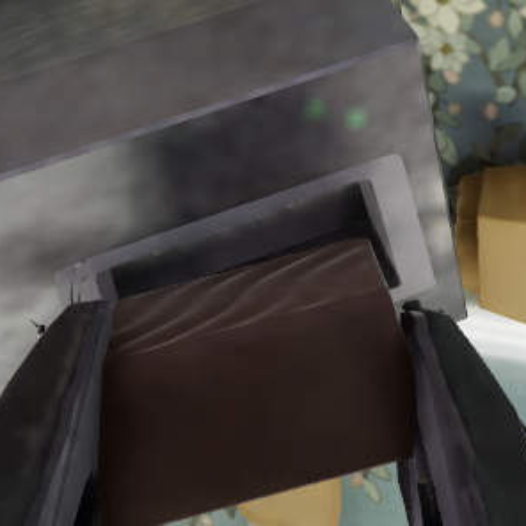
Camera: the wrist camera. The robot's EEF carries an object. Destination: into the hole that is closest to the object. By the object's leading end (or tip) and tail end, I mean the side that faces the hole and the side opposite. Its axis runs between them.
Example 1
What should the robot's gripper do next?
Tilt the object's tail end 6 degrees to the right and 29 degrees further from the camera, pivoting on its leading end. Move the object 2 mm nearer to the camera. Then push it straight in.
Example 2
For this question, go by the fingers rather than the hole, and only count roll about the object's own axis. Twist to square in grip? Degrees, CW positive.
+16°
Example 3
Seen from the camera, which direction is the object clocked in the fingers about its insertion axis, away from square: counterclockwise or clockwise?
counterclockwise
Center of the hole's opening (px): (251,281)
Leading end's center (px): (256,326)
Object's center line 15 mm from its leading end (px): (254,383)
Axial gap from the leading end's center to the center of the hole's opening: 5 mm
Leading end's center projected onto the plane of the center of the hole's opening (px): (247,293)
